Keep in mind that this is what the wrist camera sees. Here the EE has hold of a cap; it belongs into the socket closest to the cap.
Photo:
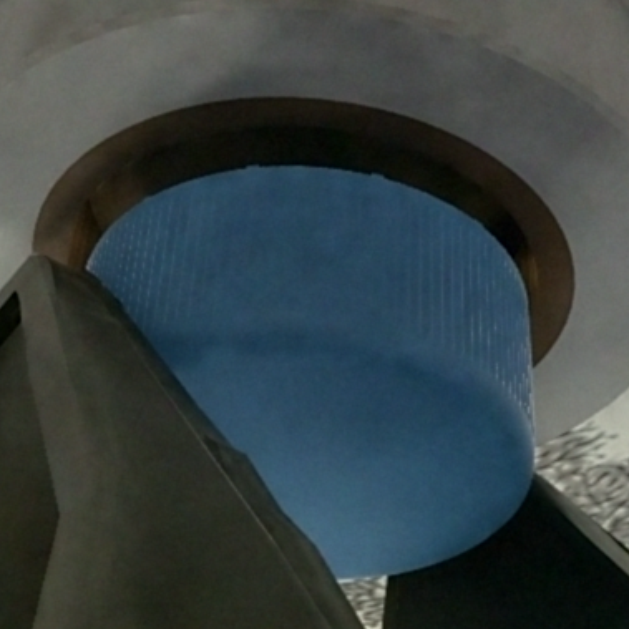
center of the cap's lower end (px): (303, 307)
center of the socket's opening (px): (299, 287)
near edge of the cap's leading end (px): (316, 162)
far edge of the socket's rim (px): (289, 415)
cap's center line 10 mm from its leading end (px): (296, 427)
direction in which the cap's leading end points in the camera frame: [0.07, -0.71, 0.70]
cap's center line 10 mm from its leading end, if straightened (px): (293, 425)
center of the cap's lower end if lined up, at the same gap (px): (296, 322)
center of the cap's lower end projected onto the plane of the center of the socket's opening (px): (306, 272)
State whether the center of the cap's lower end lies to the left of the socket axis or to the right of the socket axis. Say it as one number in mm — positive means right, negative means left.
0.4
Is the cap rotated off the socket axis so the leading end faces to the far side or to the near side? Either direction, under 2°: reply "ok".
ok
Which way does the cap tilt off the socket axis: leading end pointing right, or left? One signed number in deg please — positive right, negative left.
-1
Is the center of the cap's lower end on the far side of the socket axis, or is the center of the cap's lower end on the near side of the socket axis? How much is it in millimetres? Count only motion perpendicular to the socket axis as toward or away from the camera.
near side, 2.0 mm
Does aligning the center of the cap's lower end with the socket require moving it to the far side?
yes
